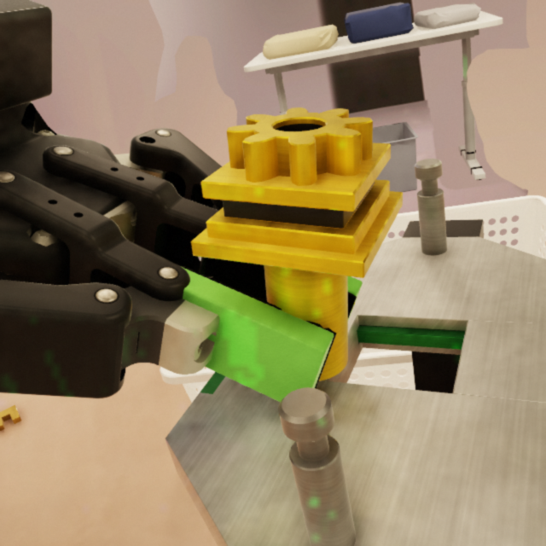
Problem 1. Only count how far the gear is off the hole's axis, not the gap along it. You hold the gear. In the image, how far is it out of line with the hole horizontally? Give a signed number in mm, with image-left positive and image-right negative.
+26.7 mm
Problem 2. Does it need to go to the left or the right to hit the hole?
right
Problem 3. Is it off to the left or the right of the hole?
left
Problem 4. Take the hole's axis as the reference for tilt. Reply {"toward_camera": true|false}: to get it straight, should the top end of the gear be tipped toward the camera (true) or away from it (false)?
{"toward_camera": false}
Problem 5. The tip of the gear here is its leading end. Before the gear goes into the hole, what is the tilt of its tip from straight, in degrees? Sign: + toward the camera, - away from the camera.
-2°
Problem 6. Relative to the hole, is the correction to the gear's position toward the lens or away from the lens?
Away from the lens
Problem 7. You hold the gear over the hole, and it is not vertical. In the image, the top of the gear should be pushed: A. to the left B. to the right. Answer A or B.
A
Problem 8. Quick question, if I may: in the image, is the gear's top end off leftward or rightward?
It is off 7° rightward.
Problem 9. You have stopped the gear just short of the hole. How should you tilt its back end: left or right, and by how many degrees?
Left, 7°
